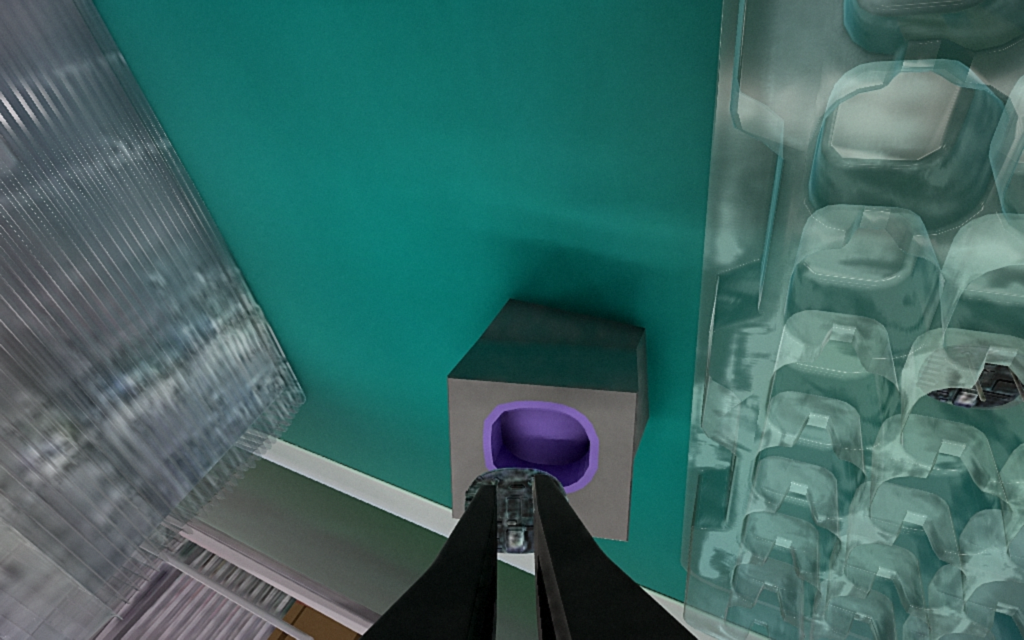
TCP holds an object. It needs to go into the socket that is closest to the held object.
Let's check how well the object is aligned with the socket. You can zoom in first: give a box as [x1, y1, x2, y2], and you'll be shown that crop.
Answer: [300, 320, 620, 640]
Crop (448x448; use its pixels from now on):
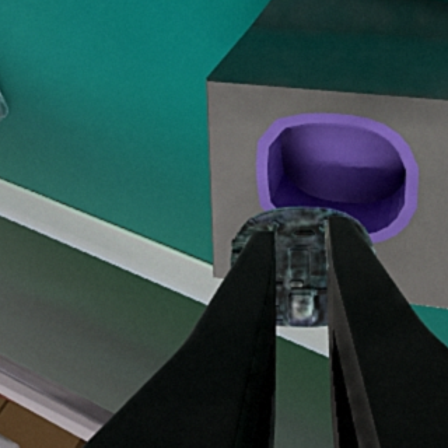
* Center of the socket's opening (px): [334, 180]
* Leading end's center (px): [301, 266]
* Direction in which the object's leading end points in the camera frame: [0.00, -0.13, 0.99]
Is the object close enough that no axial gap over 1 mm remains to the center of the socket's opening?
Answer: No
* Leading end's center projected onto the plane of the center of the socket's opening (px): [330, 179]
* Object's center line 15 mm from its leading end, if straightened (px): [281, 327]
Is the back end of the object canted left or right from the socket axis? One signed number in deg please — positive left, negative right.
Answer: -8.9
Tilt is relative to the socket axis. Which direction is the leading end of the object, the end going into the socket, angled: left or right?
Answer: left
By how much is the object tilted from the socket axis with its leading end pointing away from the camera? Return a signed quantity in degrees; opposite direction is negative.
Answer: 11.6
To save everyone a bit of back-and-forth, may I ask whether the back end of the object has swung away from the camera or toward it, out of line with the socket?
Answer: Toward
